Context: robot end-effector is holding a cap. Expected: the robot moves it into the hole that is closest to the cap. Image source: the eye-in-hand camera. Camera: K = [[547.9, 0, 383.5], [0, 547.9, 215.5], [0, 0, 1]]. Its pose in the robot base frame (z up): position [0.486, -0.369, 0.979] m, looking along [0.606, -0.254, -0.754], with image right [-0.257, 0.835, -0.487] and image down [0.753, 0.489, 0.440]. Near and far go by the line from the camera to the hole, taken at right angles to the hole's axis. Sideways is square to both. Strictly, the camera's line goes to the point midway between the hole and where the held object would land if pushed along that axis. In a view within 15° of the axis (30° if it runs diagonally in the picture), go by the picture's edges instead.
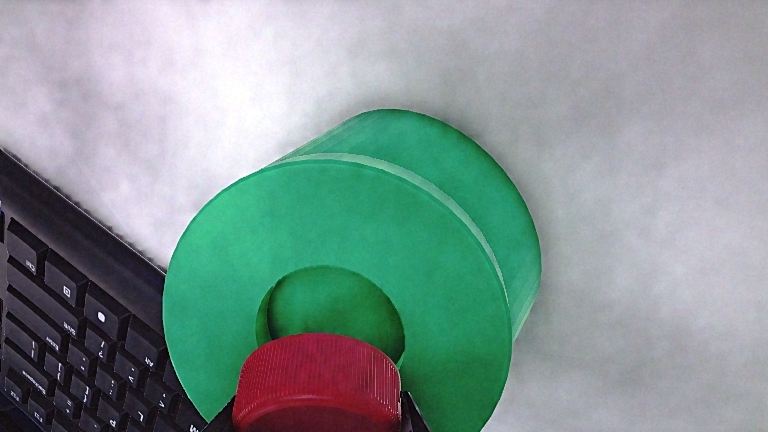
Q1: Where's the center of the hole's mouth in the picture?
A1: (328, 338)
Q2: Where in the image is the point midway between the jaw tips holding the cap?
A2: (322, 412)
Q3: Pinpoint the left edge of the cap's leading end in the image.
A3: (241, 367)
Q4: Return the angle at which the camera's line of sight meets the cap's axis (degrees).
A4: 57
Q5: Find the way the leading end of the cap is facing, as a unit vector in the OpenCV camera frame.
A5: [-0.01, -0.64, 0.77]
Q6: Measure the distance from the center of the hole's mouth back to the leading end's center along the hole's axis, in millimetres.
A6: 14.4
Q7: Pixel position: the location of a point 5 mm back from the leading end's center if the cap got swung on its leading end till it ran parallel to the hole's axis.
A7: (313, 397)
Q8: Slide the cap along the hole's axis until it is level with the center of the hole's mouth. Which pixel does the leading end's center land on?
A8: (338, 347)
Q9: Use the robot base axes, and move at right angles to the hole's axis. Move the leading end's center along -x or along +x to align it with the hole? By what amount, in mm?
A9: 1.3 mm -x
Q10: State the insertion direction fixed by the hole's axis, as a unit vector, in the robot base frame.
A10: [0.36, -0.24, -0.90]
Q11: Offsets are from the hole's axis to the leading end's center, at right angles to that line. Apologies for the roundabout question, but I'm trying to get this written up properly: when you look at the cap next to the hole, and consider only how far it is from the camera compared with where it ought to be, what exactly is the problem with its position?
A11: It's too far from the camera
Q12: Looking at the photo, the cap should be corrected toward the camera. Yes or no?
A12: Yes
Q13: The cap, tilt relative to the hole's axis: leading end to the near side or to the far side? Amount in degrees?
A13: 20 deg to the near side
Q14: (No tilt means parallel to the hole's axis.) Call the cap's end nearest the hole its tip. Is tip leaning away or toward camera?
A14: toward
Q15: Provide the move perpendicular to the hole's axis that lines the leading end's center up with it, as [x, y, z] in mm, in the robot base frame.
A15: [-1.3, -2.7, 0.2]
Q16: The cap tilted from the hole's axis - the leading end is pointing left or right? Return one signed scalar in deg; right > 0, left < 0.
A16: -19
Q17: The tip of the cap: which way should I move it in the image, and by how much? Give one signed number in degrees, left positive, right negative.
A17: -19°
